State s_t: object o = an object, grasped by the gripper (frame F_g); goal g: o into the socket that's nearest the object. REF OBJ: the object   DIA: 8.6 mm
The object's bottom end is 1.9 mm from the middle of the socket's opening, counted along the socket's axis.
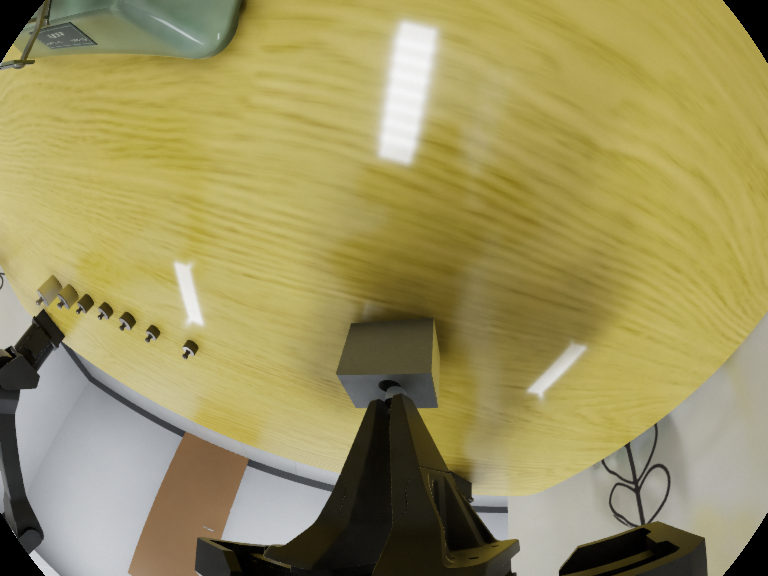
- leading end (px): (396,391)
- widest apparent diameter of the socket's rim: 23 px
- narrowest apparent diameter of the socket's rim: 12 px
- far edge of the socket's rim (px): (388,392)
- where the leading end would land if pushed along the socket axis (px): (397,388)
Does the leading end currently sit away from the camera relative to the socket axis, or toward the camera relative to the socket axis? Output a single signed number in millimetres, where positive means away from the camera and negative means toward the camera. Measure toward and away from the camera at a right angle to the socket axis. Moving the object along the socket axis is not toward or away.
0.7
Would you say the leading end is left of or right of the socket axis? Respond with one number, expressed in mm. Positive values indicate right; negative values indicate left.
3.4
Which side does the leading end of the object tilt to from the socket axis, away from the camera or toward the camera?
away
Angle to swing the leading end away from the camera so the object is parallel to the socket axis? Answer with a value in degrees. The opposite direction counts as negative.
-8
